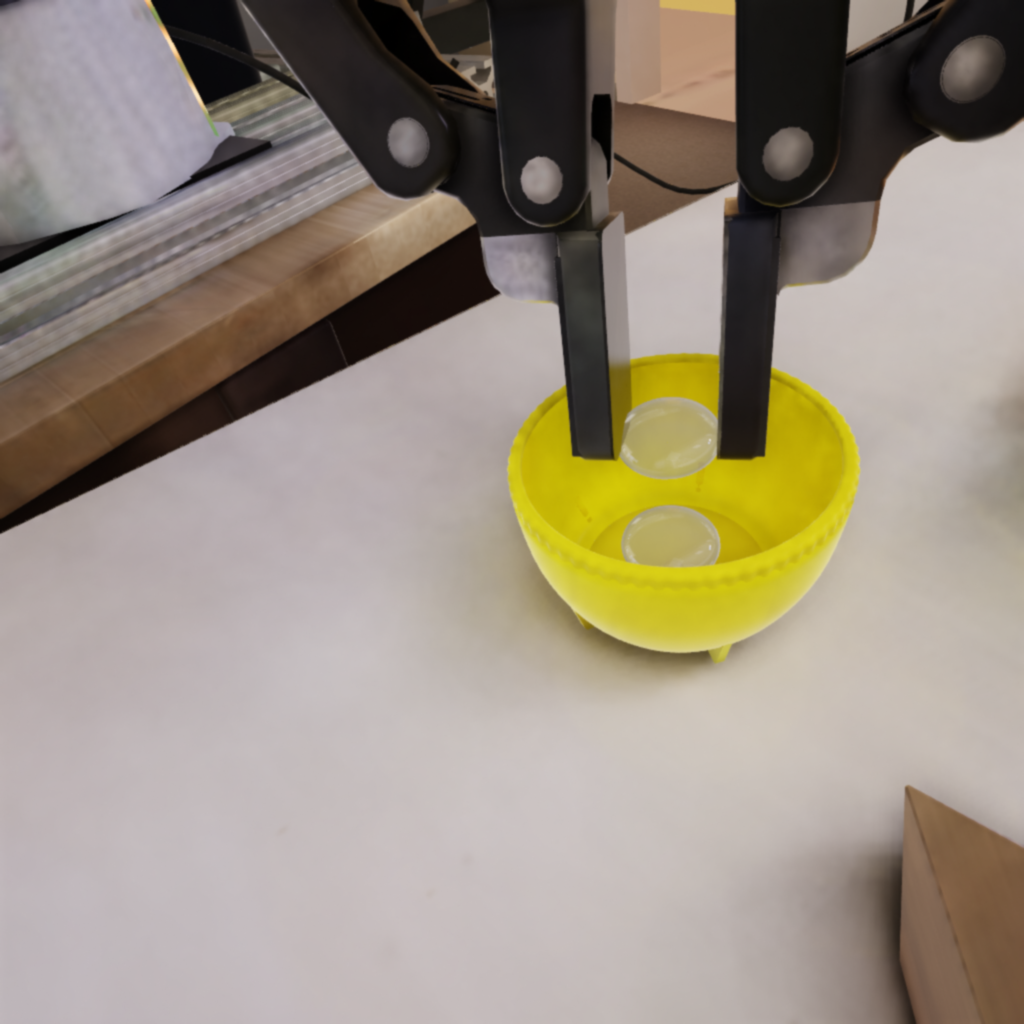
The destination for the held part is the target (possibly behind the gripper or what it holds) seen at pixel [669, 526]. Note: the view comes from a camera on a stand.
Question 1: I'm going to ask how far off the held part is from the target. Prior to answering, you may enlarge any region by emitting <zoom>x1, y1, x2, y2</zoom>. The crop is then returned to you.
<zoom>560, 420, 800, 660</zoom>
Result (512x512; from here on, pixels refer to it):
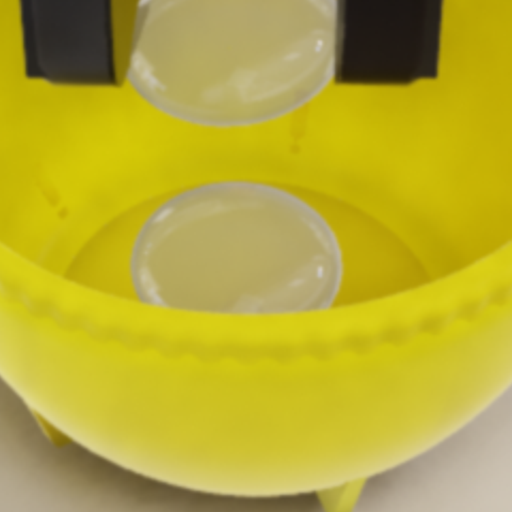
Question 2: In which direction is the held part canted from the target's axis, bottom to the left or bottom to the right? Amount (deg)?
0 degrees
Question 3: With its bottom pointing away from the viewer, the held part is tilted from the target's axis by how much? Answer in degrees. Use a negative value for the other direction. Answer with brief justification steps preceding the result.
If it were straight, the held part would be seen about 49° from end-on
It's seen about 50° from end-on
Its tail end leans 50 - 49 = 1° away from the viewer, so its bottom points toward the viewer
So: -1
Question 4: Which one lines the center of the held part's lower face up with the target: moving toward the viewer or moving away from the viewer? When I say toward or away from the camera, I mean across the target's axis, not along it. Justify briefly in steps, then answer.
Bottom at (229, 60), target at (234, 228)
Gap along the axis ≈ 19.5 mm
Pushed straight on, it lands at (231, 215)
Its miss has a component of 12.6 px away from the viewer
Scale that way ≈ 7.7 px/mm
Offset = 12.6 / 7.7 = 1.6 mm
So: Toward
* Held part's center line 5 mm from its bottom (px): (228, 13)
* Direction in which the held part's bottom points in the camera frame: [0.17, 0.71, 0.68]
